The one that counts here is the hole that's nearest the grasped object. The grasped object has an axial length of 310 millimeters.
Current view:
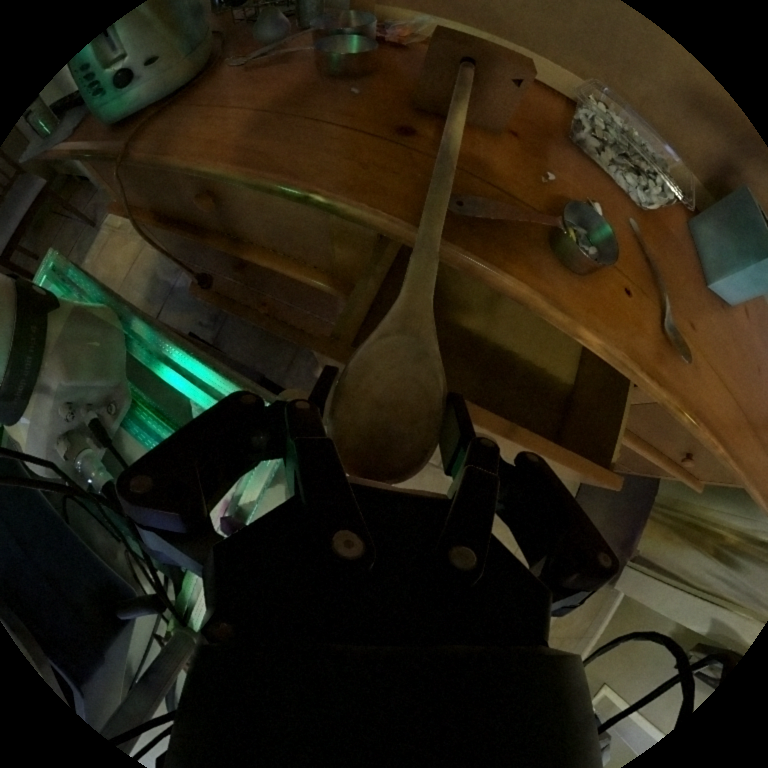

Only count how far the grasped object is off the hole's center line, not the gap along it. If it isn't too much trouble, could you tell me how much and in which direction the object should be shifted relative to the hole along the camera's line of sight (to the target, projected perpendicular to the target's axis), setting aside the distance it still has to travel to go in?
3 mm away from the camera
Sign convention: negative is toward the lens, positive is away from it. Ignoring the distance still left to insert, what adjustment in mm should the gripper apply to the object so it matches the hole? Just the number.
3
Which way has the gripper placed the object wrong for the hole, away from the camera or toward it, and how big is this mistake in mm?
Toward the camera, 3 mm.
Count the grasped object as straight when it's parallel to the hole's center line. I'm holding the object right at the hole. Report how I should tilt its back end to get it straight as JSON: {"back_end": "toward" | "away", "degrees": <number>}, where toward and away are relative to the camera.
{"back_end": "toward", "degrees": 8}
